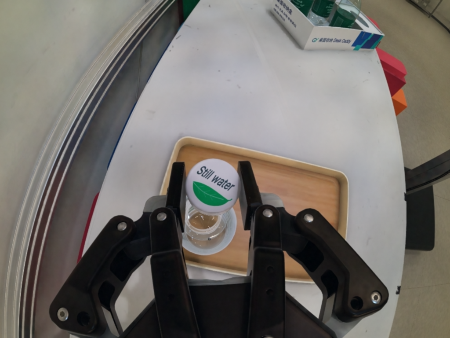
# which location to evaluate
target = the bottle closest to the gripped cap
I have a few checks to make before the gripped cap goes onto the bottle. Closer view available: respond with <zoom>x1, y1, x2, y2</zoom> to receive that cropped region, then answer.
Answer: <zoom>150, 140, 270, 260</zoom>
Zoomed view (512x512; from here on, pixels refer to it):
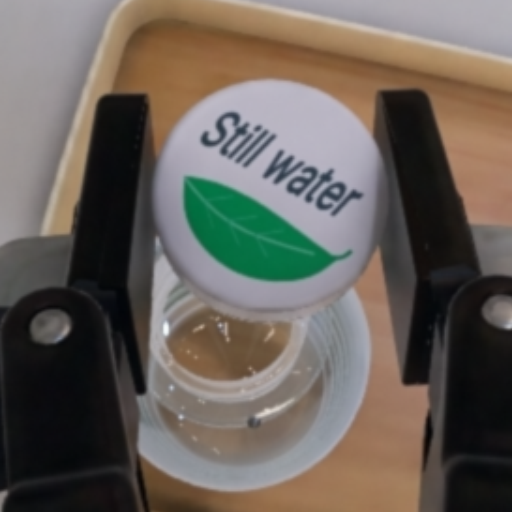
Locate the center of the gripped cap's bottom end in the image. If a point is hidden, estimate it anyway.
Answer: [268, 212]
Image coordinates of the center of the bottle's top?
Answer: [224, 309]
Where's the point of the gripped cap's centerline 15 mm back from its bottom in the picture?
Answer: [270, 192]
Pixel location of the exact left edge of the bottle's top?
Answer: [139, 306]
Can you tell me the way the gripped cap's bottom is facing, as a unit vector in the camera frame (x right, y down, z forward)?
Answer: [-0.07, 0.27, 0.96]
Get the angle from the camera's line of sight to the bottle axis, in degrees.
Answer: 8°
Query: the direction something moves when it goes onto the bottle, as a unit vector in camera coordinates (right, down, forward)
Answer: [-0.07, 0.33, 0.94]
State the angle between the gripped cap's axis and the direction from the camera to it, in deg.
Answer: 10°
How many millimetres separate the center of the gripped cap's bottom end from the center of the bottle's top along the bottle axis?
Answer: Hard to tell from nearly end-on: probably 0 to 11 mm. A side view would settle it.
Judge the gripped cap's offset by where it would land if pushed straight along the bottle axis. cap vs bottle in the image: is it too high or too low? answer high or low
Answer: high
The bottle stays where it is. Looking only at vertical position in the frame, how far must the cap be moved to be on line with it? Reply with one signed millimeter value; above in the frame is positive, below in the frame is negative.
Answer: -14 mm
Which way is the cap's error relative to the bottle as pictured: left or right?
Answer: Right
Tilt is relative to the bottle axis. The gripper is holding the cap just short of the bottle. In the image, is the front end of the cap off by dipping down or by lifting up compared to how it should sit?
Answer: up
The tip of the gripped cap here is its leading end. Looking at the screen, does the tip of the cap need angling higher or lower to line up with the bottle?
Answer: Lower
